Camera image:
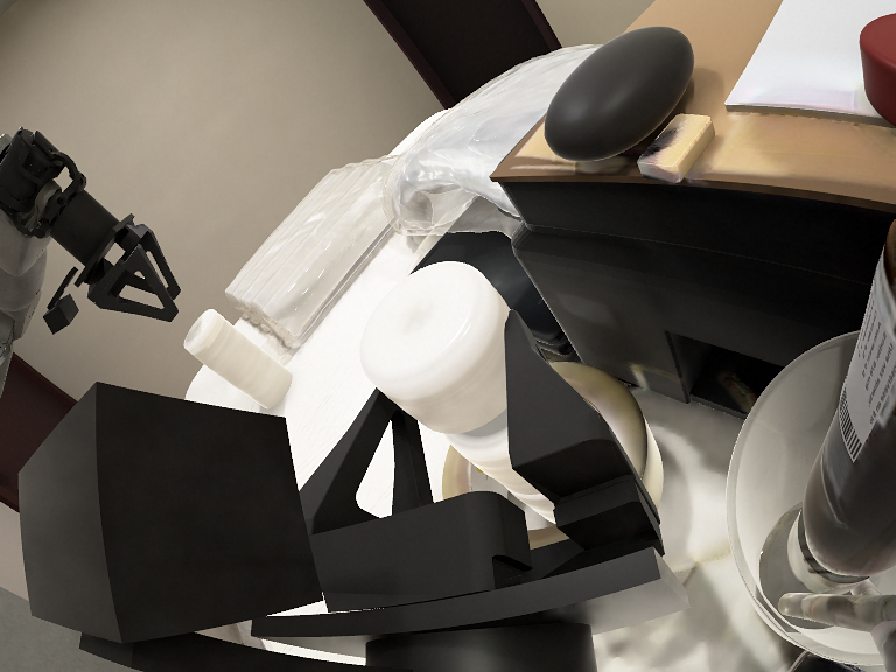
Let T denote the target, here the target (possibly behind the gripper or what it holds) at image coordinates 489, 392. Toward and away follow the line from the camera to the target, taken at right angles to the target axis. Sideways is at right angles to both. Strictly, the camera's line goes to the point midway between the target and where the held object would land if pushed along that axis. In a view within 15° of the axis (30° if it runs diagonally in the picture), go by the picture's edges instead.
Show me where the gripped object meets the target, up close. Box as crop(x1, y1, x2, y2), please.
crop(360, 280, 580, 500)
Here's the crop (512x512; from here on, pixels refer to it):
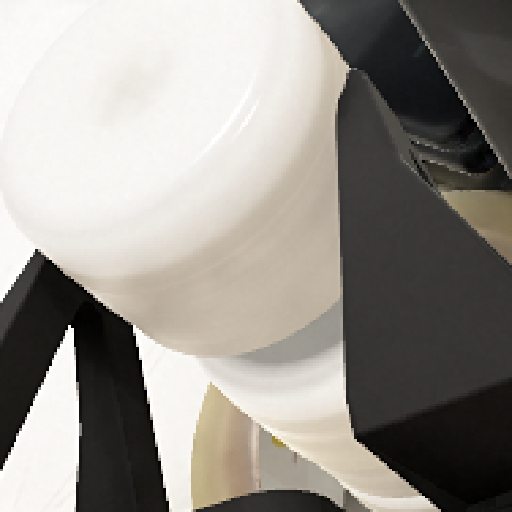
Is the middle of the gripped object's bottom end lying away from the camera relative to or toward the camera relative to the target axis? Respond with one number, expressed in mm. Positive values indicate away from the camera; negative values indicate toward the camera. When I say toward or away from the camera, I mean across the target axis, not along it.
-0.2
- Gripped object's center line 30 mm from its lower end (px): (146, 102)
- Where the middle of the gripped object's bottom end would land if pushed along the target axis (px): (301, 262)
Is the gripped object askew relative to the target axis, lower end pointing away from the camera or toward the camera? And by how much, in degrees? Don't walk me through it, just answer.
Away, 3 deg
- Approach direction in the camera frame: [0.54, 0.59, 0.60]
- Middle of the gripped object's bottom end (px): (249, 208)
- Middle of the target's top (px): (300, 261)
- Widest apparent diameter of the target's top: 284 px
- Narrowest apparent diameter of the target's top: 204 px
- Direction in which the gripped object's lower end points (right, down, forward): [0.53, 0.56, 0.64]
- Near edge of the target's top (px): (377, 342)
